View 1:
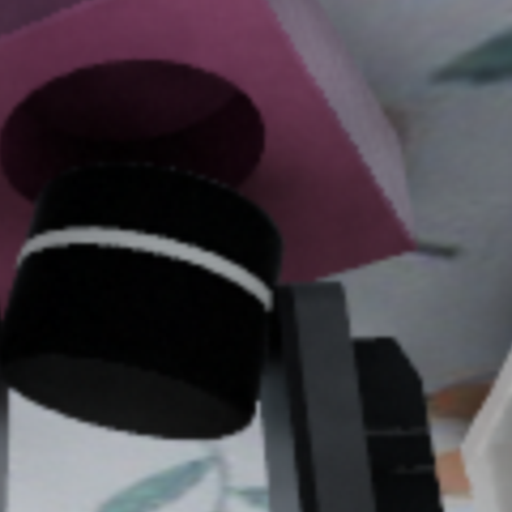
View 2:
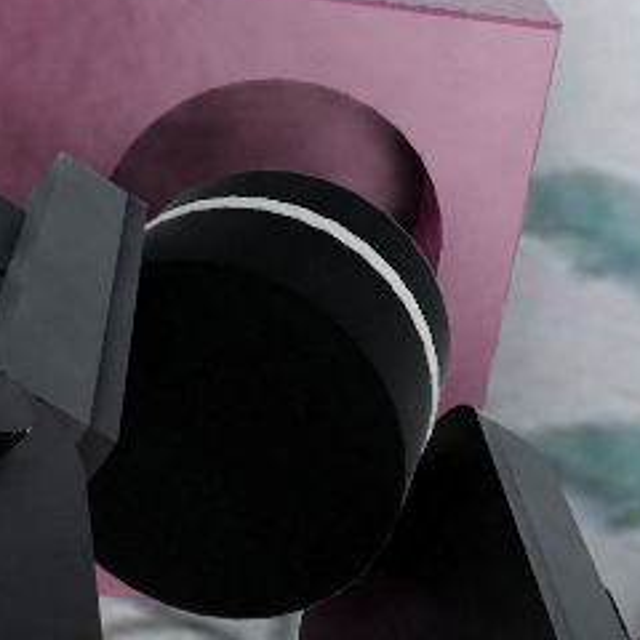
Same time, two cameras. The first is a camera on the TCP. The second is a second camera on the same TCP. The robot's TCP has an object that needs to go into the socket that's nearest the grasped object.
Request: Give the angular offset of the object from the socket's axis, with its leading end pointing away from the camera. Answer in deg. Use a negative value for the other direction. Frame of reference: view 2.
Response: +1
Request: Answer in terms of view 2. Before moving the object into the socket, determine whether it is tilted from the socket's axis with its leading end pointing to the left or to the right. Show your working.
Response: Leading end at (290,318)
20 mm back along its center line: (207,447)
If it were straight, that would be at (303,452)
The difference has a component of 94.8 px to the left
At about 14.69 px/mm, that's 94.8 / 14.69 = 6.5 mm
Its tail end leans asin(6.5 / 20) = 19° that way, so its leading end points to the right
Answer: Right
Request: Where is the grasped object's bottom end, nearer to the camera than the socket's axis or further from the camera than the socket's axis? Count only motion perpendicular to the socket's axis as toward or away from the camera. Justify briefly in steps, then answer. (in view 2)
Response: View 2: leading end at (290,318), socket at (270,242)
View 1: leading end at (162,215), socket at (131,149)
Let g be the gap along the axis, d the offset away from view 2's camera, and s the offset to the right in view 2
s ≈ 1.0 mm
In view 2 it looks 6.2 mm out along the axis: 0.41 g + 0.91 d - 0.01 s = 6.2
In view 1 it looks 7.2 mm out along the axis: 0.79 g + 0.48 d - 0.37 s = 7.2
Solving: g = 7.5 mm, d = 3.5 mm
Answer: Further
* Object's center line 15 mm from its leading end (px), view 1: (132,345)
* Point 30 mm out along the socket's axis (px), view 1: (147,395)
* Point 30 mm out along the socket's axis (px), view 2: (286,429)
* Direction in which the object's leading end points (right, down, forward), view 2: [0.23, -0.32, 0.92]
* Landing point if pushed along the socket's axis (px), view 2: (286,278)
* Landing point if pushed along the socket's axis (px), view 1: (158,160)
